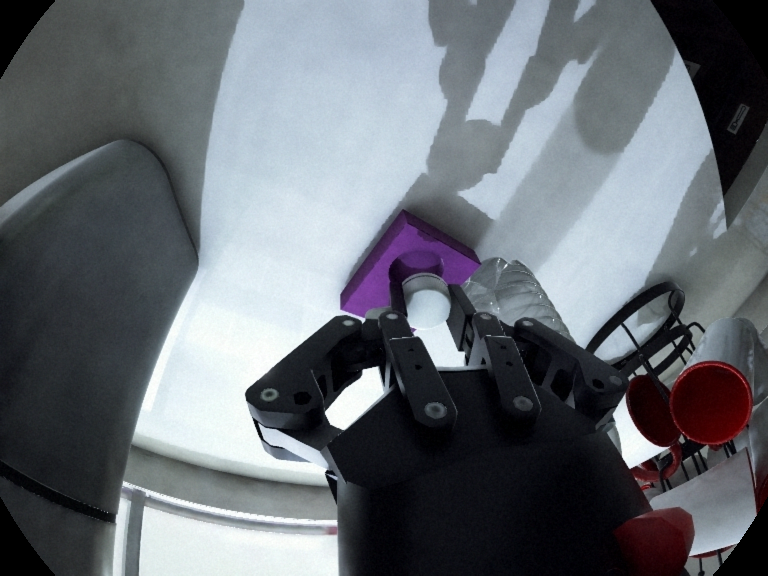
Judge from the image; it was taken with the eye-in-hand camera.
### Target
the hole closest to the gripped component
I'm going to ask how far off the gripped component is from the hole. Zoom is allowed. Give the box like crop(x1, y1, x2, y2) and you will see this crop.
crop(360, 220, 480, 340)
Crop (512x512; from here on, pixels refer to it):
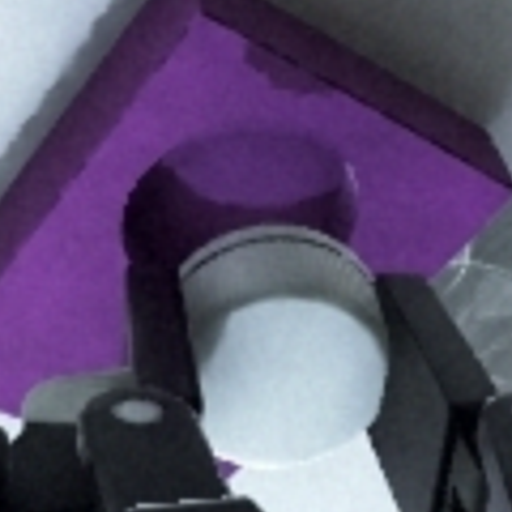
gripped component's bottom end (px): (269, 320)
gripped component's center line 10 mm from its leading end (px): (277, 363)
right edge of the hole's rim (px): (358, 188)
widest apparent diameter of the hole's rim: 242 px
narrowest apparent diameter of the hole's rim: 182 px
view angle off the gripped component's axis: 34.8°
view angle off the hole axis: 41.4°
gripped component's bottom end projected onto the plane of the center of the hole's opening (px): (240, 219)

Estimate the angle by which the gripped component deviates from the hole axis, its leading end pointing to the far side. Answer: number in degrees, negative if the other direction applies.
11.2

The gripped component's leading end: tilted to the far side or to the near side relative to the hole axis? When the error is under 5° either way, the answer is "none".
far side

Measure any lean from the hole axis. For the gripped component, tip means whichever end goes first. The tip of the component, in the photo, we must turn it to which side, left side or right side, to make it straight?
left

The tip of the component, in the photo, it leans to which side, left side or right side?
right
